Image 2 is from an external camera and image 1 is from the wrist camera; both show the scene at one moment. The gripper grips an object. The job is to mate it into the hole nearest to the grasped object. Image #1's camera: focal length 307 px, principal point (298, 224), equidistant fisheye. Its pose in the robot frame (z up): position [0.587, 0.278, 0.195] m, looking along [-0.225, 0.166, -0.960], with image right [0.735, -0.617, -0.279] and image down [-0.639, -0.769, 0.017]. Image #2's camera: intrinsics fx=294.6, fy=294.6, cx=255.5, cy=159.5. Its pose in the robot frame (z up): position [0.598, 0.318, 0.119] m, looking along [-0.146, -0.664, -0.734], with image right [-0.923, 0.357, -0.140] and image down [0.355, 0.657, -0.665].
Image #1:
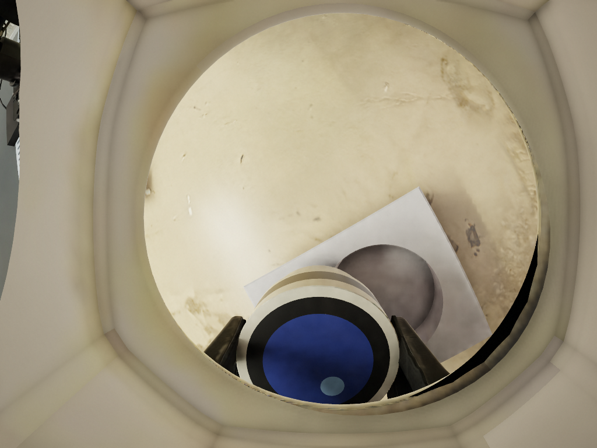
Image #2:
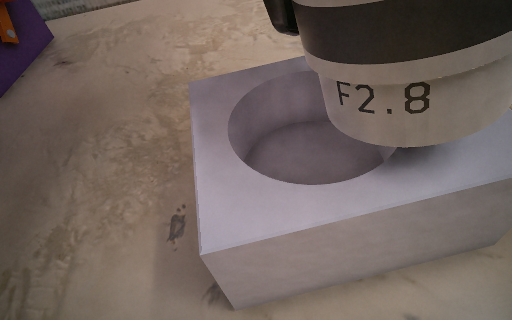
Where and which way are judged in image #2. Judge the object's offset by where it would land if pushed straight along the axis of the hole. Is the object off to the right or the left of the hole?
It's off to the right.

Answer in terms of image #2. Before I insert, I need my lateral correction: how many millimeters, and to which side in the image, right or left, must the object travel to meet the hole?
29.2 mm, left

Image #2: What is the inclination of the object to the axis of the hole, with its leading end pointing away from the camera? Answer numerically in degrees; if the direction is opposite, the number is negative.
-2

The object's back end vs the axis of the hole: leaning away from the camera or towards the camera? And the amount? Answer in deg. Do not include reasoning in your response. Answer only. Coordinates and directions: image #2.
Away, 2 degrees
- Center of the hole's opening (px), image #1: (382, 306)
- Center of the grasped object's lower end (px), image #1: (318, 316)
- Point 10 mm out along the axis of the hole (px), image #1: (381, 312)
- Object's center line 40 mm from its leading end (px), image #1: (318, 356)
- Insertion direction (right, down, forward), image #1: [0.28, -0.02, 0.96]
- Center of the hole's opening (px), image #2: (310, 117)
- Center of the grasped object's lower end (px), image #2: (408, 93)
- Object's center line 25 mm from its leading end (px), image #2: (407, 8)
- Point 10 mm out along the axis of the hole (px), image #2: (310, 93)
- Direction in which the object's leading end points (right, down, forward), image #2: [0.33, 0.71, 0.62]
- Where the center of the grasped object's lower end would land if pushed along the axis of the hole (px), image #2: (400, 119)
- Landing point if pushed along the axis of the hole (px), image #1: (322, 310)
